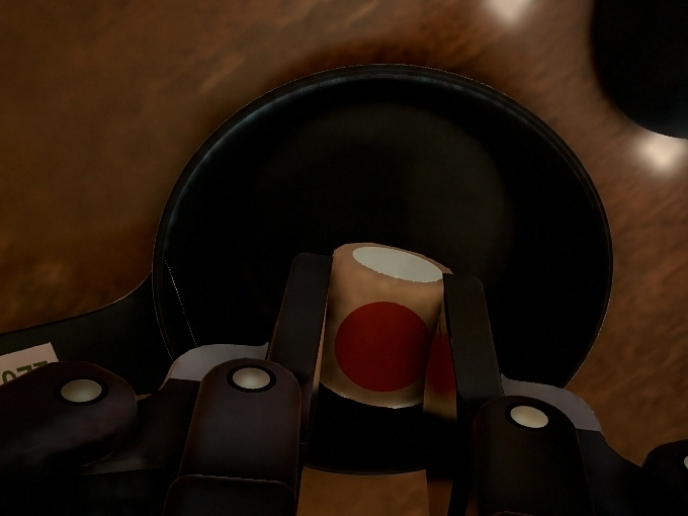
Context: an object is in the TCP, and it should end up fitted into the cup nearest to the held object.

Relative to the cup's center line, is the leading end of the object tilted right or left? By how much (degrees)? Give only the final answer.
right, 0.1°
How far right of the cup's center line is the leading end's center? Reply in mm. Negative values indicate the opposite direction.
0.1
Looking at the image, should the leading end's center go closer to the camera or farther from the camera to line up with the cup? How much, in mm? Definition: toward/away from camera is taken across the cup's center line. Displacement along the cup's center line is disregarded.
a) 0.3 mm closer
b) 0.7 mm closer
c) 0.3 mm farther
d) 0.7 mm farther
d
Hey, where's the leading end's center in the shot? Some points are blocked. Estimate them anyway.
(382, 300)
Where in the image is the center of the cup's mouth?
(380, 284)
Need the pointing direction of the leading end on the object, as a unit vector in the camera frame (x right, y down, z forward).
[0.04, -0.31, 0.95]
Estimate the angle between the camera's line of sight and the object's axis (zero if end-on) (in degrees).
19.4°
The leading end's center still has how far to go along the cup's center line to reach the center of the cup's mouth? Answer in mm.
10.8 mm
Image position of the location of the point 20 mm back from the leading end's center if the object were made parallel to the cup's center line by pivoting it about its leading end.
(384, 344)
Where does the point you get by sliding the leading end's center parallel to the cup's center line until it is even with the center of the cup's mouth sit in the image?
(381, 281)
